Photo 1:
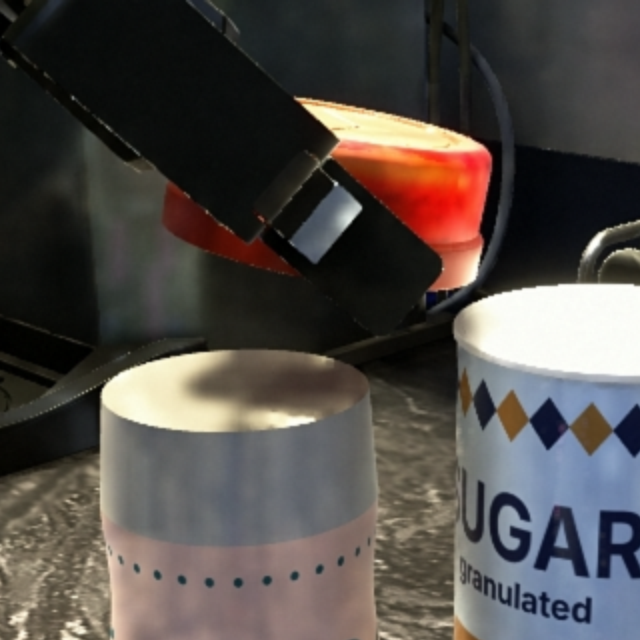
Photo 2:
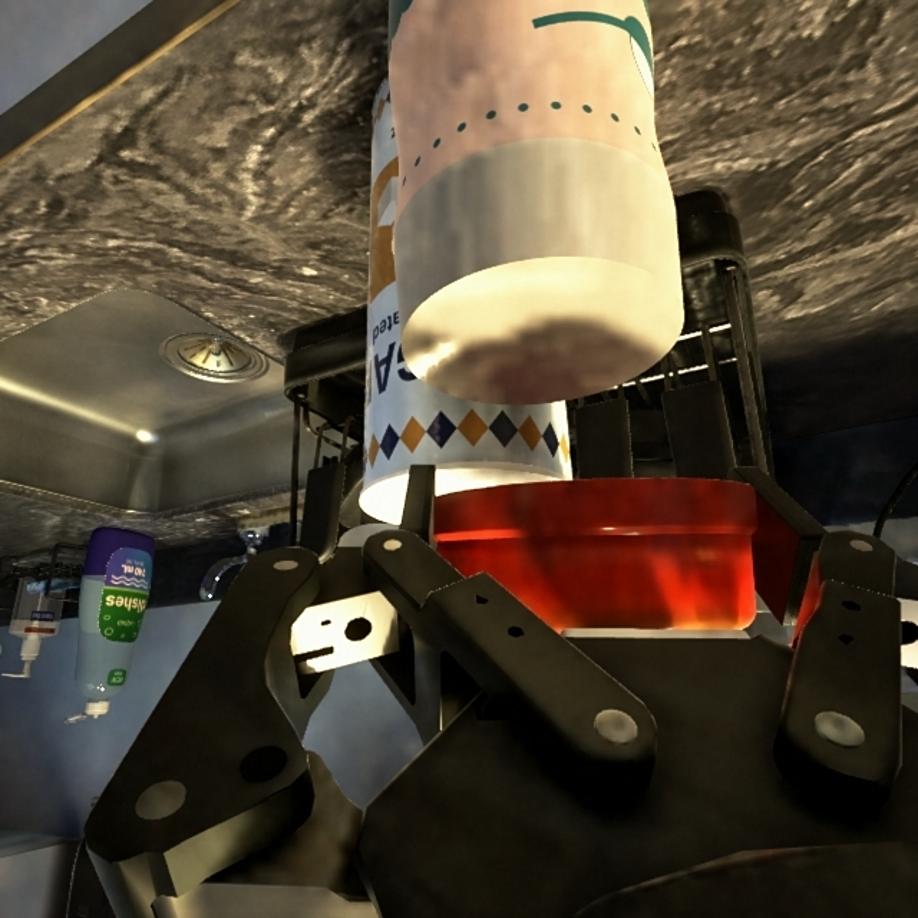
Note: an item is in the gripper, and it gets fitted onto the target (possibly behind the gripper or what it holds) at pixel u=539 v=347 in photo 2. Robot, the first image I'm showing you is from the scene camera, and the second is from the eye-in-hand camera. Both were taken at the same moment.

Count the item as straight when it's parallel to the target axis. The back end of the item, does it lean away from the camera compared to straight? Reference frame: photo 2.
Yes
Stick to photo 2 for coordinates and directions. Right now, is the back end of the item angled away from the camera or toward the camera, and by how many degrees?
Away from the camera, 10 degrees
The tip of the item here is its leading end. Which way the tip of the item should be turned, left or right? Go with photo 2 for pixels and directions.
It should be turned to the left.
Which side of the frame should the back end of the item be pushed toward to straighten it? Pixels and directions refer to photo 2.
Right
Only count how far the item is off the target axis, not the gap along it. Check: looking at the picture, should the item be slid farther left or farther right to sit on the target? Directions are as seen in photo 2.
Farther left
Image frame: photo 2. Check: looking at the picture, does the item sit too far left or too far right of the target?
Too far right
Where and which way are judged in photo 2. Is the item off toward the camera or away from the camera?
away from the camera
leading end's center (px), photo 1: (319, 247)
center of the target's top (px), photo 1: (235, 386)
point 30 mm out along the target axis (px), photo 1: (231, 260)
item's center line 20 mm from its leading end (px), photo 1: (333, 164)
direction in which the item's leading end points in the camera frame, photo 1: [-0.18, 0.94, 0.29]
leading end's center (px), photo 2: (584, 496)
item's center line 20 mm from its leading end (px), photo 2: (588, 578)
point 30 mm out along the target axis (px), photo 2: (549, 472)
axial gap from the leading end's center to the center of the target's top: 28 mm
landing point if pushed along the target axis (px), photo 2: (574, 392)
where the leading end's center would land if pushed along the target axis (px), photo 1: (321, 361)
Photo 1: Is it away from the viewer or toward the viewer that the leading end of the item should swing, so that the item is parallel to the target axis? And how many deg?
away, 2 degrees
